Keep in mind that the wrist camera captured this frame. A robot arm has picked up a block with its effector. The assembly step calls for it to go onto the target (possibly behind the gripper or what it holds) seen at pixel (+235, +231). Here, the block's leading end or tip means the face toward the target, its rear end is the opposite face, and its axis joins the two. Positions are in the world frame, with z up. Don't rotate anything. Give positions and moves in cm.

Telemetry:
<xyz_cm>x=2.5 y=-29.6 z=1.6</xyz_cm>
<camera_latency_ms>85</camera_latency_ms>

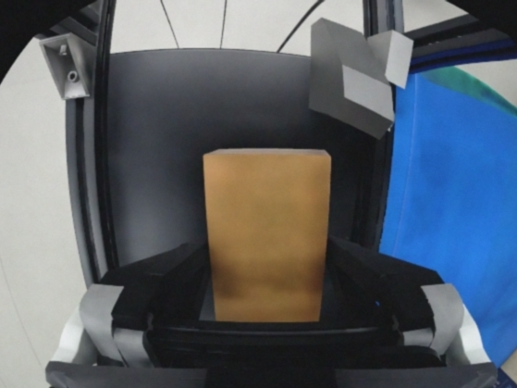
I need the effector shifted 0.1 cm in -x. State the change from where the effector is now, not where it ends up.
x=-0.1 y=0.0 z=0.0
